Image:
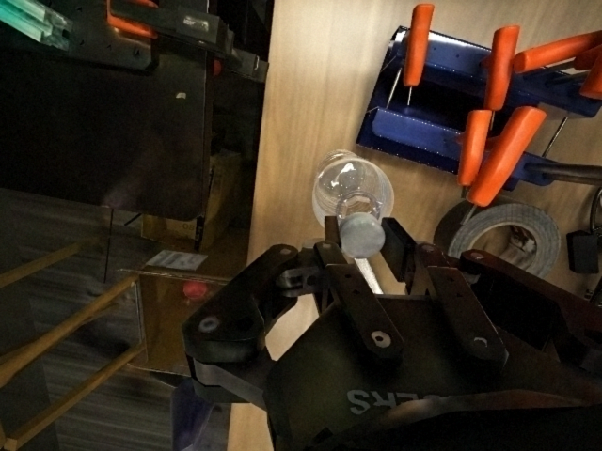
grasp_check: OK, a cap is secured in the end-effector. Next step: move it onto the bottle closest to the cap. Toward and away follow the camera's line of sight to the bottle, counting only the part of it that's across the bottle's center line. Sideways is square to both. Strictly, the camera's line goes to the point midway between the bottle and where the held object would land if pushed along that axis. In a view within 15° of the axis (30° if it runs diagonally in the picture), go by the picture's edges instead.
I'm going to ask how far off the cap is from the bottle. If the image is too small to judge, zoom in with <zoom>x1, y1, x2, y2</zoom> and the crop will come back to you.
<zoom>310, 180, 410, 280</zoom>
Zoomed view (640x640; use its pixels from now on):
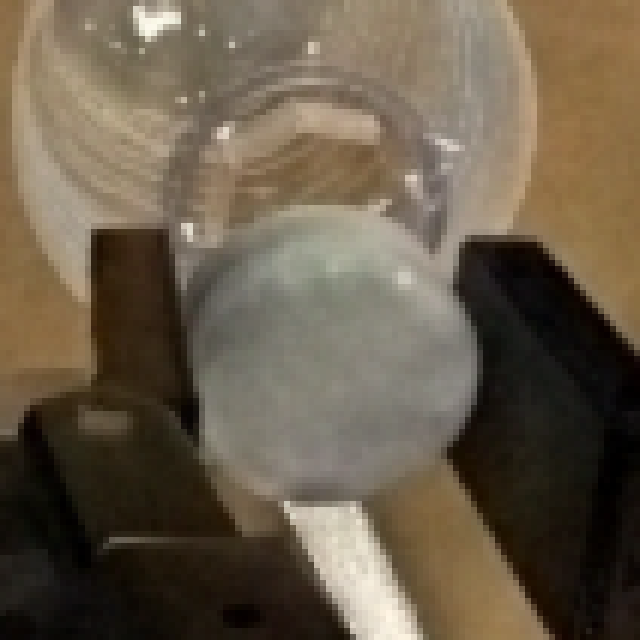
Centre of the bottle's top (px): [316, 223]
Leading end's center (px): [310, 331]
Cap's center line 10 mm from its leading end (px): [329, 389]
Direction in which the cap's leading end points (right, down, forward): [0.02, -0.50, 0.87]
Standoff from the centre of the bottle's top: 12 mm
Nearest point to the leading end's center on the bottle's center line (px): [332, 261]
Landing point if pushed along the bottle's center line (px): [296, 288]
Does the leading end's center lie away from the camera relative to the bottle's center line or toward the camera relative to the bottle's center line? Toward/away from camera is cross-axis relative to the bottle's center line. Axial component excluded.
Away
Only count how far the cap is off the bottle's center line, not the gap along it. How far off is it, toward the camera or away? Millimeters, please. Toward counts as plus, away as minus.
-6 mm
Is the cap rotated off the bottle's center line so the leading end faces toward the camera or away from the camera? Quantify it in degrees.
Toward, 11°
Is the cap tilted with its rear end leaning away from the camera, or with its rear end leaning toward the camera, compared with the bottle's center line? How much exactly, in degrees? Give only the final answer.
Away, 11°
